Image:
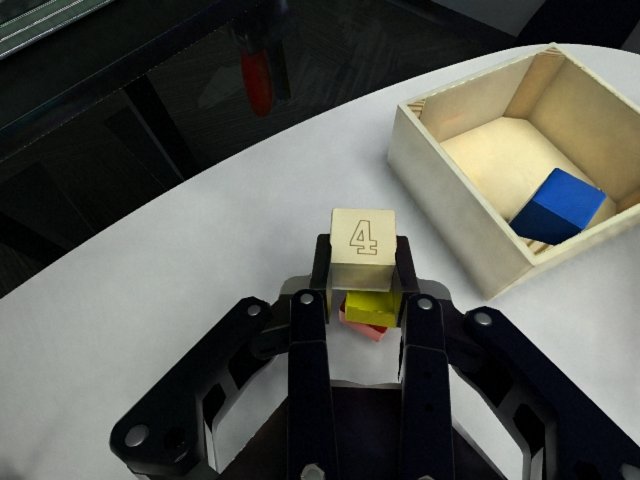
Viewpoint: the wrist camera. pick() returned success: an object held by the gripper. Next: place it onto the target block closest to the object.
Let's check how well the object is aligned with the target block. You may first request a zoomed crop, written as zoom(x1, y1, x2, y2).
zoom(280, 200, 430, 350)
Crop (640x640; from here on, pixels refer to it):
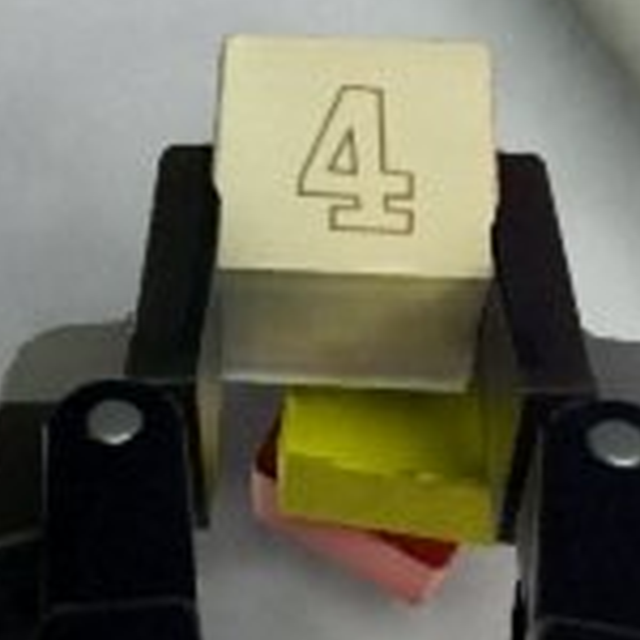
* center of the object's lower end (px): [343, 276]
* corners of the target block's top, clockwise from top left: [311, 222], [554, 256], [538, 499], [275, 456]
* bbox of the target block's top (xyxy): [275, 222, 554, 499]
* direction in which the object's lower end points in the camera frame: [0.06, 0.54, 0.84]
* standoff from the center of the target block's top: 3.7 mm
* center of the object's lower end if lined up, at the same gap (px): [422, 343]
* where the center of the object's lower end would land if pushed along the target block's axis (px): [342, 288]
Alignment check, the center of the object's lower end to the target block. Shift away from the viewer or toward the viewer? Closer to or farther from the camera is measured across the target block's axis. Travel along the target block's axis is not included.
toward
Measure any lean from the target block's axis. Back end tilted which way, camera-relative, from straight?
Away from the camera.
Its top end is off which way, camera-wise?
Away from the camera.
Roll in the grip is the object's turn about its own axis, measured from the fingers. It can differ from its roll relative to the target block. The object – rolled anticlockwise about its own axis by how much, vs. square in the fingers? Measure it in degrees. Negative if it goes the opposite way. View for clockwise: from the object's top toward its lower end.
0
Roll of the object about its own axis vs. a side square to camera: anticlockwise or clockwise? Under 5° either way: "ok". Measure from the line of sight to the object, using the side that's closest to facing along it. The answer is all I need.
ok
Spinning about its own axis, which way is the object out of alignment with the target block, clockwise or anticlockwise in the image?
It's out anticlockwise.
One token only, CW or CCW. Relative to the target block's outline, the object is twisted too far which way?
CCW
